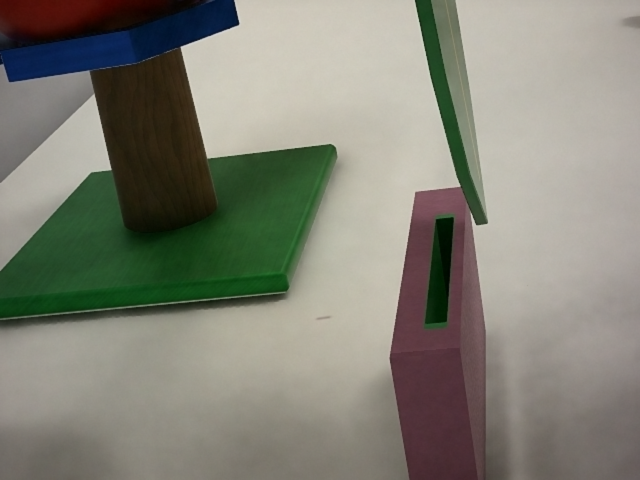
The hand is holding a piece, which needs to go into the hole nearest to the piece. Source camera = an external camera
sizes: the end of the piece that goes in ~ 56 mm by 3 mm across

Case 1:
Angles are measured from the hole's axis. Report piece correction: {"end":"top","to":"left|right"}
{"end":"top","to":"right"}
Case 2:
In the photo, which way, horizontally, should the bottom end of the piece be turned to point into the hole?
Left
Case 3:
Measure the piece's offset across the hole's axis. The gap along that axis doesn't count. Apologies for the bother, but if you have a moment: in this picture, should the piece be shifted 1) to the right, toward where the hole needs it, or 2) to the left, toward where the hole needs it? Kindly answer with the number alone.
2
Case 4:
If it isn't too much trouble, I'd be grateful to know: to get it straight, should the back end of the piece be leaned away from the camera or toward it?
Away
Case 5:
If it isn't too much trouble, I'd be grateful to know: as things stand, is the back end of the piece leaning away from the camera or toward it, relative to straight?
Toward
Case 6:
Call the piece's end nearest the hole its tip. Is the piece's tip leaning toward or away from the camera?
It's leaning away from the camera.
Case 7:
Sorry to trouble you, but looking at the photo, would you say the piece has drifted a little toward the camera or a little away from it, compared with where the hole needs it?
away
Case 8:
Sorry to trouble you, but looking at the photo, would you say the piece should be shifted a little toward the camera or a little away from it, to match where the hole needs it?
toward
